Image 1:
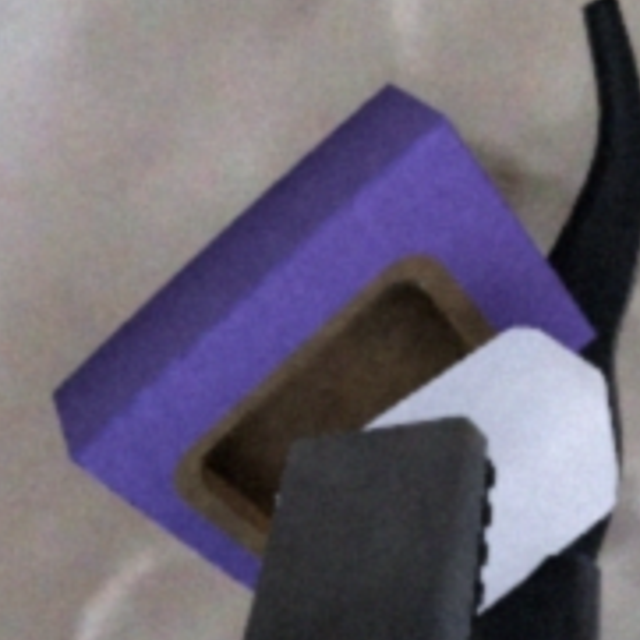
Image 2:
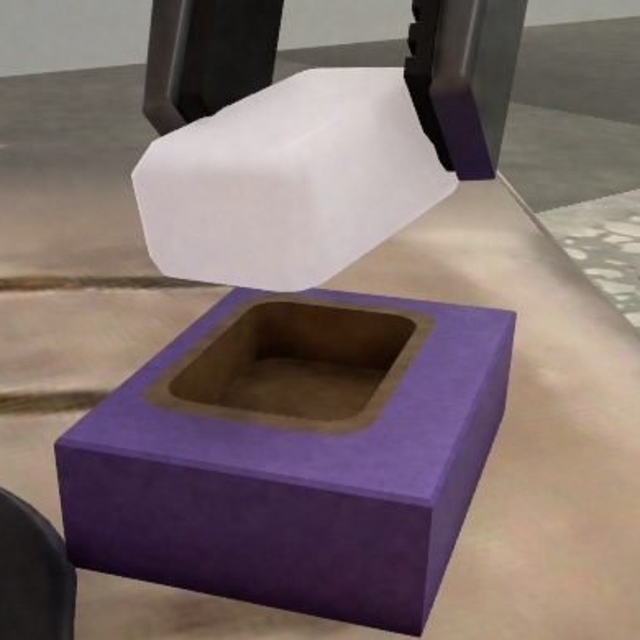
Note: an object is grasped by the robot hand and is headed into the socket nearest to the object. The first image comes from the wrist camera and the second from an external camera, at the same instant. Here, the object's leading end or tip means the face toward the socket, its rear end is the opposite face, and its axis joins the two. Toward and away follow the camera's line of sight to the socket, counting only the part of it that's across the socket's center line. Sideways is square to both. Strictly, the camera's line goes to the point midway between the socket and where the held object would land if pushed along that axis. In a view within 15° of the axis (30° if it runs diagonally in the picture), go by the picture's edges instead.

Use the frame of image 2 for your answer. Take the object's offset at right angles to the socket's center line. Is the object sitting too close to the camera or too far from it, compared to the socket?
Too close
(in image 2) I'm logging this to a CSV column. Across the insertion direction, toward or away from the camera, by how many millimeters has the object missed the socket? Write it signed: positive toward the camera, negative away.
5.0
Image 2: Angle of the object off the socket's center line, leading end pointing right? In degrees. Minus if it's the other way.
9
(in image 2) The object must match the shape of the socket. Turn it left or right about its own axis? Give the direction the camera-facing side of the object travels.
Right
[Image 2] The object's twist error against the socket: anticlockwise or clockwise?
The twist error is clockwise.
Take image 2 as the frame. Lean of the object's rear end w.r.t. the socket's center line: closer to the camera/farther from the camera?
Closer
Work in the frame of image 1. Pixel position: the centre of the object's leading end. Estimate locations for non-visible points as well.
[421, 464]
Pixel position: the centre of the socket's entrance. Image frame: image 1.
[352, 424]
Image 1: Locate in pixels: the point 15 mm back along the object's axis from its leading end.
[496, 533]
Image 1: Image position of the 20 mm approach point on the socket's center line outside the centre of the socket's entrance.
[413, 505]
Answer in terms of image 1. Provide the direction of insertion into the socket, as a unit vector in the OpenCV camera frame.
[-0.44, -0.46, 0.77]
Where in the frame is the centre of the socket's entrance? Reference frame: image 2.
[300, 353]
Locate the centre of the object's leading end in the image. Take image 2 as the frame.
[314, 233]
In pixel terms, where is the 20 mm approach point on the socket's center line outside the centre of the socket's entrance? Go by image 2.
[302, 212]
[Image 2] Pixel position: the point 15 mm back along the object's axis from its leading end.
[297, 113]
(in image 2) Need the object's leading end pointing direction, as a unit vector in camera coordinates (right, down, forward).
[0.15, 0.82, 0.56]
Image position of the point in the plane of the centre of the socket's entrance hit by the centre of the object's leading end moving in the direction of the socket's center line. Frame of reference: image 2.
[311, 367]
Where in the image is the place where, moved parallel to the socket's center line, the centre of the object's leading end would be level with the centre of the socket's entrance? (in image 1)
[363, 391]
